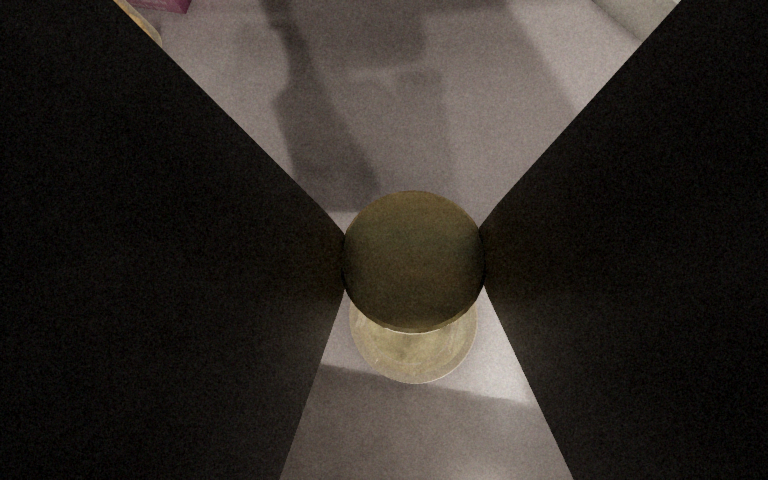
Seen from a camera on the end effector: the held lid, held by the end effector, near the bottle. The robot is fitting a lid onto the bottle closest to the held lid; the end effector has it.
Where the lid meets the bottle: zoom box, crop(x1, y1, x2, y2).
crop(250, 110, 620, 480)
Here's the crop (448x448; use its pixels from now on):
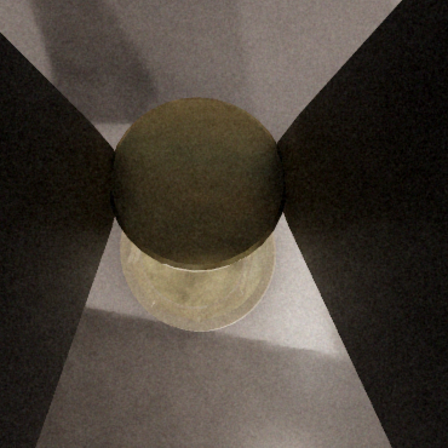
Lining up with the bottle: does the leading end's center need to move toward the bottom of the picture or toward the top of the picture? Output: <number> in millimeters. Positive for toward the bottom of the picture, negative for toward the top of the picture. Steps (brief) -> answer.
Leading end at (195, 188), bottle at (190, 254)
Gap along the axis ≈ 8.4 mm
Pushed straight on, it lands at (197, 191)
Its miss has a component of 63.8 px toward the top of the picture
Scale that way ≈ 4.1 px/mm
Offset = 63.8 / 4.1 = 15.6 mm
So: 15.6
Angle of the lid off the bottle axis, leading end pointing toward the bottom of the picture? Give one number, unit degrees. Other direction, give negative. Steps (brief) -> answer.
Leading end at (195, 188)
10 mm back along its center line: (195, 176)
If it were straight, that would be at (193, 183)
The difference has a component of 7.5 px toward the top of the picture
At about 4.88 px/mm, that's 7.5 / 4.88 = 1.5 mm
Its rear end leans asin(1.5 / 10) = 9° that way, so its leading end points toward the bottom of the picture
So: 9
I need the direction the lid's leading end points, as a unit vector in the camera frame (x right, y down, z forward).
[0.08, 0.32, 0.94]
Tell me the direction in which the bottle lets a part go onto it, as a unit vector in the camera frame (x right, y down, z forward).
[0.14, 0.17, 0.98]
